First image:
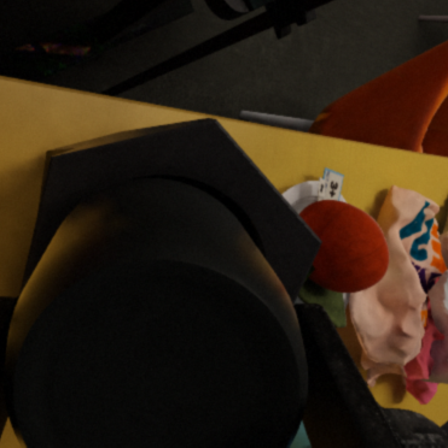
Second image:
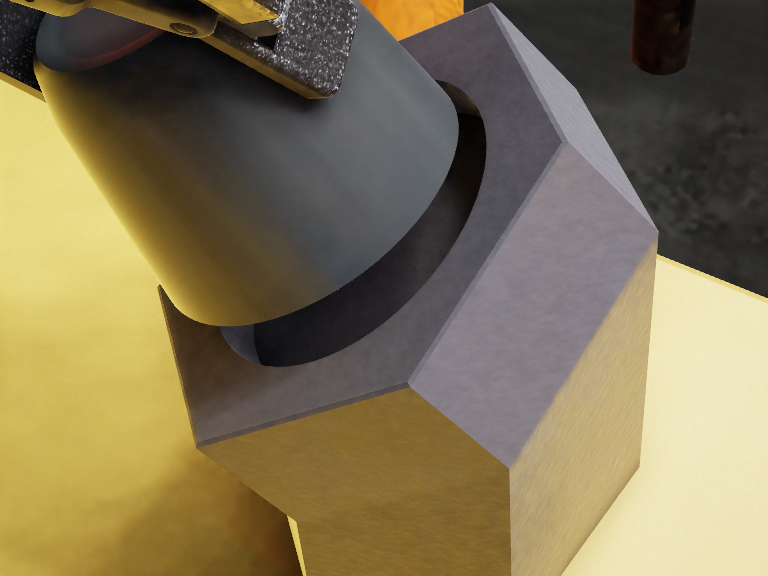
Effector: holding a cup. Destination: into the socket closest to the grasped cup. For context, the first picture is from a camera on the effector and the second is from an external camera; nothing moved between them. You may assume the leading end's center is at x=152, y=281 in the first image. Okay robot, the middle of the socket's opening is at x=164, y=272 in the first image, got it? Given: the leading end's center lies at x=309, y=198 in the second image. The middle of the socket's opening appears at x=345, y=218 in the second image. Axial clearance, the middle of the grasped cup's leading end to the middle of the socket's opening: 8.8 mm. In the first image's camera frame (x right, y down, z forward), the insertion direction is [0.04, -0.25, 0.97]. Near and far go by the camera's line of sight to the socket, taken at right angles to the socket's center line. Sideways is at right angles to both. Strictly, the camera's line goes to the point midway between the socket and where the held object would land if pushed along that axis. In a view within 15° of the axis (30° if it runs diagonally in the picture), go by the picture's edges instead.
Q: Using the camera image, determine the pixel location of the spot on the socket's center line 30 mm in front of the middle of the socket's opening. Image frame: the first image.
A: x=160, y=312
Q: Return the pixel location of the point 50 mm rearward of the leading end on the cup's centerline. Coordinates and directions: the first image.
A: x=153, y=345
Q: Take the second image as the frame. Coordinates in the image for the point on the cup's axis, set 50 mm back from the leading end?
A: x=187, y=42
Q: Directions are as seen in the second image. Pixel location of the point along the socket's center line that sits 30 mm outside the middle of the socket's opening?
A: x=260, y=144
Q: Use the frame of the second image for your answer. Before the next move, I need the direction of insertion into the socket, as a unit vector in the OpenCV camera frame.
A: [0.62, 0.54, 0.57]
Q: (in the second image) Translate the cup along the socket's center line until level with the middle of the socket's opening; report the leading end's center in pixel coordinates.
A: x=333, y=219
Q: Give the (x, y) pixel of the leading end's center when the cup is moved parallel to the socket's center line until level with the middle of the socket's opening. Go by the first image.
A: x=154, y=272
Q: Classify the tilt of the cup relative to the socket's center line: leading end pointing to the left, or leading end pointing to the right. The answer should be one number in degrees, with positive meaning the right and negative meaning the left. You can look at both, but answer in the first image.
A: -3.1
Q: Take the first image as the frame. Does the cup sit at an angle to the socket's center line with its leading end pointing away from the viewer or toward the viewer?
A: away
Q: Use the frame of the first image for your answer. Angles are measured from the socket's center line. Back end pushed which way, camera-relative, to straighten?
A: Away from the camera.
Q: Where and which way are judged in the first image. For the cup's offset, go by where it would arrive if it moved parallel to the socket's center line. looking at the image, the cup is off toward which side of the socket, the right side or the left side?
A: the left side
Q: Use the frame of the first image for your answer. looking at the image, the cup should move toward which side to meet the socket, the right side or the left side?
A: the right side
